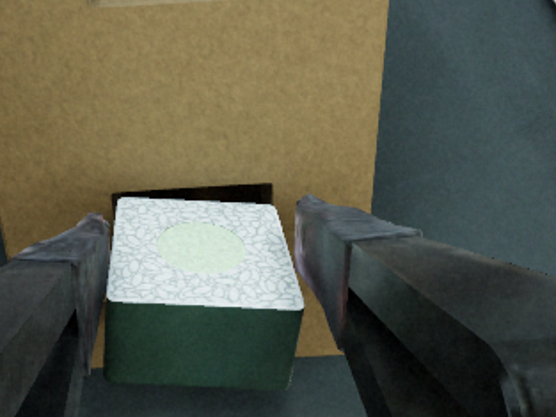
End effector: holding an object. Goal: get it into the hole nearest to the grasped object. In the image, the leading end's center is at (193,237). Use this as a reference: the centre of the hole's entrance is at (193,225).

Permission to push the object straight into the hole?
Not yet. Tilt the object's back end 3° farther from the camera, pivoting on its leading end. Turn it 8° counterclockwise, as seen from its back end. Move the object 1.6 mm closer to the camera. Then push it straight in.

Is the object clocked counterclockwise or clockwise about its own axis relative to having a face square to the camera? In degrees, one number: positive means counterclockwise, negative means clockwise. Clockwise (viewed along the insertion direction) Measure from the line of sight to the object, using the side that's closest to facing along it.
-8

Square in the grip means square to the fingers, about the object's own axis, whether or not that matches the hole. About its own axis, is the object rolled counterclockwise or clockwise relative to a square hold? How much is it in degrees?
Clockwise, 7°
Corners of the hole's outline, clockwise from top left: (110,192), (272,182), (272,257), (119,266)
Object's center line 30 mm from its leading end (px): (199,323)
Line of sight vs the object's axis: 34°
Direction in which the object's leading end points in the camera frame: [-0.01, -0.44, 0.90]
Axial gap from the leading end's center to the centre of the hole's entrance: 2.5 mm
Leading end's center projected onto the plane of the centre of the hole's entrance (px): (192,231)
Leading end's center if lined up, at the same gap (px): (194,232)
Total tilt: 3°
